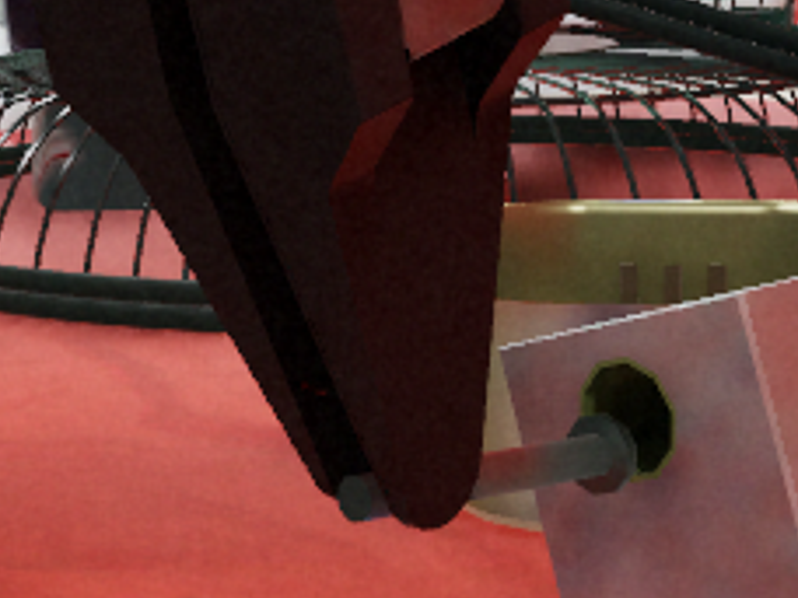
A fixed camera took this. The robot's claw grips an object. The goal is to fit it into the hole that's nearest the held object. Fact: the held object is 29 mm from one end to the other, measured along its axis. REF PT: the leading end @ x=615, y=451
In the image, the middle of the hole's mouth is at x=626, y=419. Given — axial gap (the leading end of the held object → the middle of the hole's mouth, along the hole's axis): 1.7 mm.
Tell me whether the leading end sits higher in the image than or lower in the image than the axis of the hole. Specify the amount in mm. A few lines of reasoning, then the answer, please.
Leading end at x=615, y=451, hole at x=626, y=419
Gap along the axis ≈ 1.7 mm
Pushed straight in, it lands at x=629, y=447
Its miss has a component of 26.9 px down in the image
Scale that way ≈ 12.88 px/mm
Offset = 26.9 / 12.88 = 2.1 mm
Answer: 2.1 mm lower

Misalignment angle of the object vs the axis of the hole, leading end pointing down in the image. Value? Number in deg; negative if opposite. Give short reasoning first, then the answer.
Leading end at x=615, y=451
20 mm back along its center line: x=440, y=483
If it were straight, that would be at x=438, y=504
The difference has a component of 19.5 px up in the image
At about 14.12 px/mm, that's 19.5 / 14.12 = 1.4 mm
Its rear end leans asin(1.4 / 20) = 4° that way, so its leading end points down in the image
Answer: 4

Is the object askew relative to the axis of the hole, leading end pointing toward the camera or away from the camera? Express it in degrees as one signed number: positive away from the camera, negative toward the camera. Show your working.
Leading end at x=615, y=451
20 mm back along its center line: x=440, y=483
If it were straight, that would be at x=438, y=504
The difference has a component of 7.5 px toward the camera
At about 9.62 px/mm, that's 7.5 / 9.62 = 0.8 mm
Its rear end leans asin(0.8 / 20) = 2° that way, so its leading end points away from the camera
Answer: 2

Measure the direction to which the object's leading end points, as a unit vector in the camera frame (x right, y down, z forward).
[0.75, -0.02, 0.66]

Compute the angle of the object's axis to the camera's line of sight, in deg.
39

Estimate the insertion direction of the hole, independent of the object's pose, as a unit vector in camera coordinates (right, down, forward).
[0.76, -0.10, 0.64]
